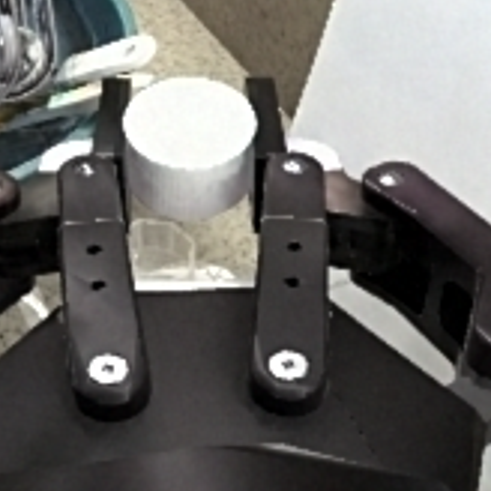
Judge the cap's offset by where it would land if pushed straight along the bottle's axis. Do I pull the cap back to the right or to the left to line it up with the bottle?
left
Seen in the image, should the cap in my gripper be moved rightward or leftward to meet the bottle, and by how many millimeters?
Leftward, 9.2 mm
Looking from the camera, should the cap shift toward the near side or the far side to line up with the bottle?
Far side
